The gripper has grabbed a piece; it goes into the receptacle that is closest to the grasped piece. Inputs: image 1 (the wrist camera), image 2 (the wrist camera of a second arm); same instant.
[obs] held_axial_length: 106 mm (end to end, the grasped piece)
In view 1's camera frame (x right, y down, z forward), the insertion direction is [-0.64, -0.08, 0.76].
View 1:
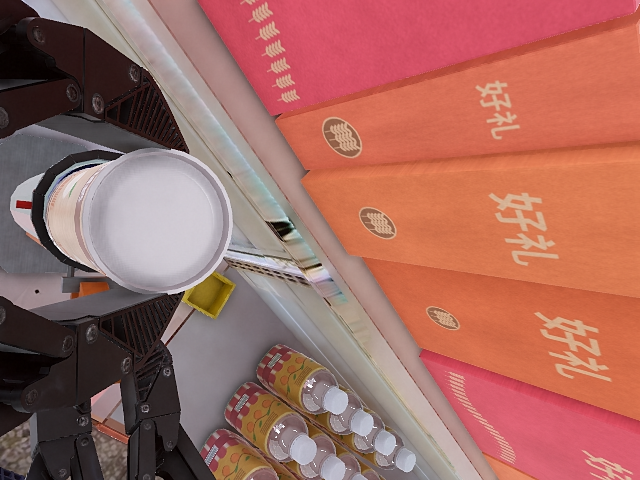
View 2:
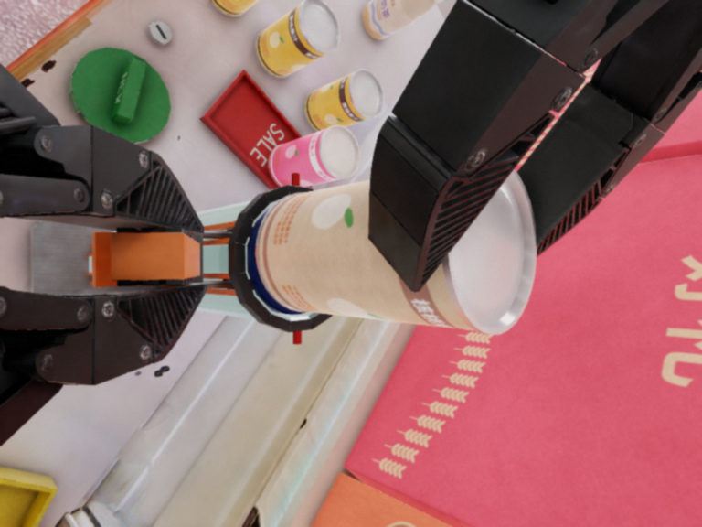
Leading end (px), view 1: (104,217)
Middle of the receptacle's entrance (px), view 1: (105,212)
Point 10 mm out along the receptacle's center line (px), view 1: (109,212)
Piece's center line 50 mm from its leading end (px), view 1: (127,219)
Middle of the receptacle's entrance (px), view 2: (300,258)
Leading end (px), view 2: (306,252)
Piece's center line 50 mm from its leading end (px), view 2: (378,249)
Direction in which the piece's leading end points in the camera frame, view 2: [-0.70, 0.01, 0.72]
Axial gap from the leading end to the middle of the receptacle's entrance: 9.7 mm
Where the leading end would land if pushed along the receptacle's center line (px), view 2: (295,253)
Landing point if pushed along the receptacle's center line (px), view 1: (100,217)
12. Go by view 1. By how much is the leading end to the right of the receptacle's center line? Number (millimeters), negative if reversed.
-3.2
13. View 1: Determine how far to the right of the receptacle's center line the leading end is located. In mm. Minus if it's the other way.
-3.2
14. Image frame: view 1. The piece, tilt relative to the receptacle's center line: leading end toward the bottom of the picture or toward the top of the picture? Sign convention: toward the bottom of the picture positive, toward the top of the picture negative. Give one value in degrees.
1
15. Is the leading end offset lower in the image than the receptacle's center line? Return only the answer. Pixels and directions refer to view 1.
Yes
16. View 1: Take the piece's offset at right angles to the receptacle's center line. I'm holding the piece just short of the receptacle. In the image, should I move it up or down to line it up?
up
